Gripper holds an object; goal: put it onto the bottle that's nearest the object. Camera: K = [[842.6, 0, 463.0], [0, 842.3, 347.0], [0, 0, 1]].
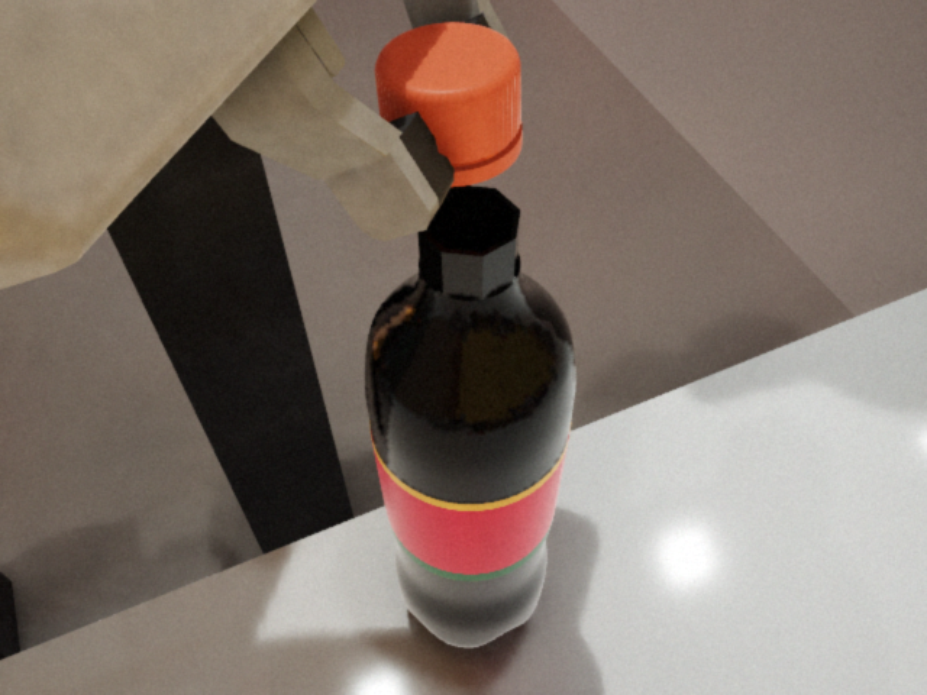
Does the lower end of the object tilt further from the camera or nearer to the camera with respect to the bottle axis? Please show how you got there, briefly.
Lower end at (452,144)
20 mm back along its center line: (447,61)
If it were straight, that would be at (450,64)
The difference has a component of 3.1 px further from the camera
At about 2.91 px/mm, that's 3.1 / 2.91 = 1.1 mm
Its top leans asin(1.1 / 20) = 3° that way, so its lower end points nearer to the camera
=> Nearer
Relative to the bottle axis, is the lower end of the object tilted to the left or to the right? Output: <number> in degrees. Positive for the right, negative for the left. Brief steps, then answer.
Lower end at (452,144)
20 mm back along its center line: (447,61)
If it were straight, that would be at (450,64)
The difference has a component of 2.9 px to the left
At about 4.99 px/mm, that's 2.9 / 4.99 = 0.6 mm
Its top leans asin(0.6 / 20) = 2° that way, so its lower end points to the right
=> 2
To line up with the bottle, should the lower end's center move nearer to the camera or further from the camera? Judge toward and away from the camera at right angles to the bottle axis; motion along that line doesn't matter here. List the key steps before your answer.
Lower end at (452,144), bottle at (469,219)
Gap along the axis ≈ 20.8 mm
Pushed straight on, it lands at (454,215)
Its miss has a component of 4.6 px further from the camera
Scale that way ≈ 2.93 px/mm
Offset = 4.6 / 2.93 = 1.6 mm
=> Nearer
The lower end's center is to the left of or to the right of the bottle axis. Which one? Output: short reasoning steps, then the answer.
Lower end at (452,144), bottle at (469,219)
Gap along the axis ≈ 20.8 mm
Pushed straight on, it lands at (454,215)
Its miss has a component of 14.7 px to the left
Scale that way ≈ 4.21 px/mm
Offset = 14.7 / 4.21 = 3.5 mm
=> Left
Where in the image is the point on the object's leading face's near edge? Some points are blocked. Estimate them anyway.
(452,188)
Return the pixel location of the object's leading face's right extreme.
(521,141)
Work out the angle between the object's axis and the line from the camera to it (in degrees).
54
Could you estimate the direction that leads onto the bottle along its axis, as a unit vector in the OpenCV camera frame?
[0.01, 0.61, 0.79]
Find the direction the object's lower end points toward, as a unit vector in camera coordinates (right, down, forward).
[0.04, 0.65, 0.76]
